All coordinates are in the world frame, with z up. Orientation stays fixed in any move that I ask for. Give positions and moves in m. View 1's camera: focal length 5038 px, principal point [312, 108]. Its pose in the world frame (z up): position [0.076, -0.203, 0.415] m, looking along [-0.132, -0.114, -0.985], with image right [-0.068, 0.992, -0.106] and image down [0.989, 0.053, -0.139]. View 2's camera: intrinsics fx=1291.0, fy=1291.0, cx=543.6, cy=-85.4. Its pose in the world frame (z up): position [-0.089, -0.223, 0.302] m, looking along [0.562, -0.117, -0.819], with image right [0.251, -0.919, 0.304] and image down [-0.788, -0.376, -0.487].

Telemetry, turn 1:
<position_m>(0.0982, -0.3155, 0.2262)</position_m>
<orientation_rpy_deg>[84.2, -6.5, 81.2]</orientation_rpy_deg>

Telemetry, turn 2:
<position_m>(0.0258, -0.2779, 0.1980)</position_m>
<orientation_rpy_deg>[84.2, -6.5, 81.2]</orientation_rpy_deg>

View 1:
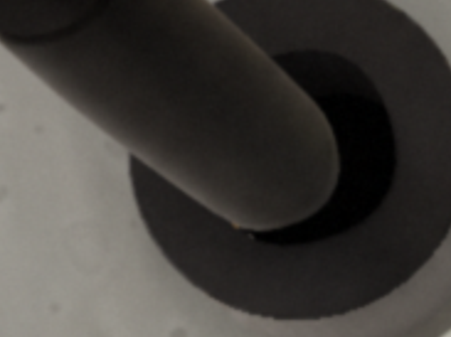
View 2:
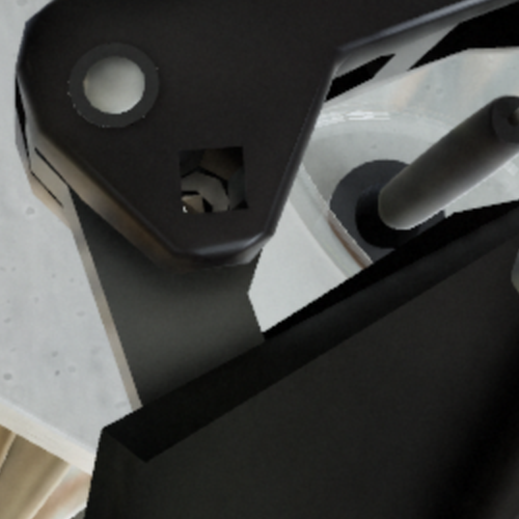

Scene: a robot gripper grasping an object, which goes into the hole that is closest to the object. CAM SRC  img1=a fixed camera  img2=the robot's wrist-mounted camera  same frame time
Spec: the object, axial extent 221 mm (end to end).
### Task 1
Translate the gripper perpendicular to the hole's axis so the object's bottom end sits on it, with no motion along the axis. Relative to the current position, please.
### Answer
(-0.0019, 0.0015, 0.0000)
